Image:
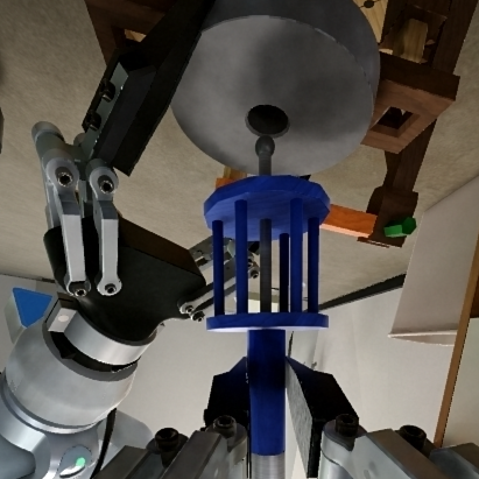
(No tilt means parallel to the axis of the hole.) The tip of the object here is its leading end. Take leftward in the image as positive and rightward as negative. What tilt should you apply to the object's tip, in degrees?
-10°
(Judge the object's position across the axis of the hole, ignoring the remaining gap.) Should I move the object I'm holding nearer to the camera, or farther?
I should move it farther.
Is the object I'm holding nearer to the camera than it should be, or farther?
It's nearer than it should be.
